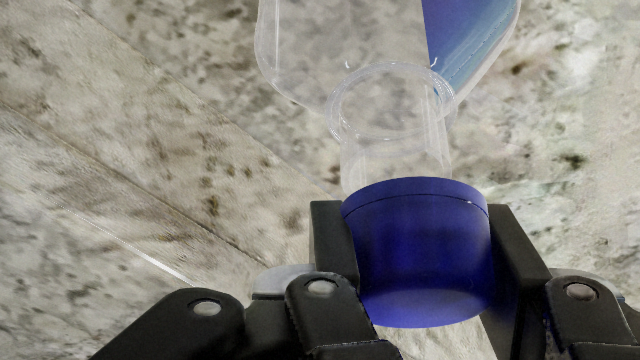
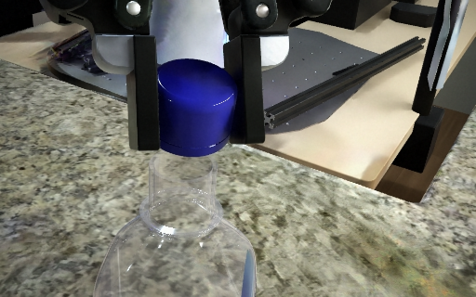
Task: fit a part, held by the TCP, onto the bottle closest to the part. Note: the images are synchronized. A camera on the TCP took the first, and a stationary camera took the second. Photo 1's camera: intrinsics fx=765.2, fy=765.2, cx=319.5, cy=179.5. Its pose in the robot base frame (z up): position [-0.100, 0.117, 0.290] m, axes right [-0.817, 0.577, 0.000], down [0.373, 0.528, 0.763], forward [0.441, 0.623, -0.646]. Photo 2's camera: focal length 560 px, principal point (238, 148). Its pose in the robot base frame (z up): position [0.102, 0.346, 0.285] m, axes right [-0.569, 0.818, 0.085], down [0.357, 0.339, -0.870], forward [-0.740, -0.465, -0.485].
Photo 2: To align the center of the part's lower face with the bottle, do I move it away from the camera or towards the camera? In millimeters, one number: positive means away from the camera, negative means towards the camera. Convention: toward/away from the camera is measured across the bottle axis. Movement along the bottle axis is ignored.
-5
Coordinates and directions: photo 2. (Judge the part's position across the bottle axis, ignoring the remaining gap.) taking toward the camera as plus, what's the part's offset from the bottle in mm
-5 mm
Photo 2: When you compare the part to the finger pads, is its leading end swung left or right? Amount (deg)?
right, 0.5 degrees
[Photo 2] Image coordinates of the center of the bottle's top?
(183, 164)
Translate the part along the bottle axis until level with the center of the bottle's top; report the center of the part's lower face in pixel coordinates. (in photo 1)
(407, 166)
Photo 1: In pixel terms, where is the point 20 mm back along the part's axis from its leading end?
(418, 300)
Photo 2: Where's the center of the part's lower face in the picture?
(187, 129)
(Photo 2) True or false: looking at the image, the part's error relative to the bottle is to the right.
True
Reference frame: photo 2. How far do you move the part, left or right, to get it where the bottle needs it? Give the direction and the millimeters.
1 mm left
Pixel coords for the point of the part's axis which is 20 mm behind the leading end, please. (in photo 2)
(194, 84)
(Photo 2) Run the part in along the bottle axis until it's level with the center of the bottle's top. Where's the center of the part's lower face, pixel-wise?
(186, 158)
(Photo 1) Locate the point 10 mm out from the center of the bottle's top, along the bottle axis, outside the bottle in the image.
(399, 213)
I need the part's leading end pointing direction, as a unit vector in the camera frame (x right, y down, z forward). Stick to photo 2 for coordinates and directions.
[-0.16, 0.75, 0.64]
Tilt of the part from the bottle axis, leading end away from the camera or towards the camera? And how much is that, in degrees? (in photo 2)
away, 11.6 degrees
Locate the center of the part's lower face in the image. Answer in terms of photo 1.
(412, 210)
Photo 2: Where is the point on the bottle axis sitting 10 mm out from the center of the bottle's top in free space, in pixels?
(184, 140)
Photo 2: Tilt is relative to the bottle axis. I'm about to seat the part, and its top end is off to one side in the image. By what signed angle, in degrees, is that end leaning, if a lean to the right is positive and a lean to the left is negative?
3.8°
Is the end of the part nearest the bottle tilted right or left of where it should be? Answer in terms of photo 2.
left
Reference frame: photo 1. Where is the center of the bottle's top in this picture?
(396, 178)
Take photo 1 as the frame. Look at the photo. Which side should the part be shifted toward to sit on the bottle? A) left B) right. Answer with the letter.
A
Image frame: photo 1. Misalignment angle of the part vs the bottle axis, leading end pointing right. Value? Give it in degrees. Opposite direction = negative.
1.3
